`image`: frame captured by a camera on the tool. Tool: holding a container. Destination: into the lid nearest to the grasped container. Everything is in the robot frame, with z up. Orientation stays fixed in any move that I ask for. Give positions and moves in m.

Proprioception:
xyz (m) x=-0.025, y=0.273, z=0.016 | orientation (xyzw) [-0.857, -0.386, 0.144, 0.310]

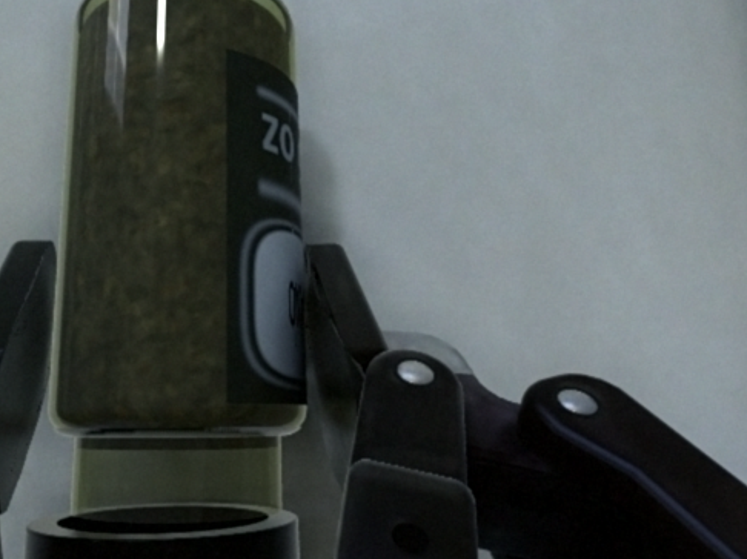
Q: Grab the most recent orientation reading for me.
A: [-0.857, -0.386, 0.144, 0.310]
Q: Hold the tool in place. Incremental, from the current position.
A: x=0.000, y=0.000, z=0.000
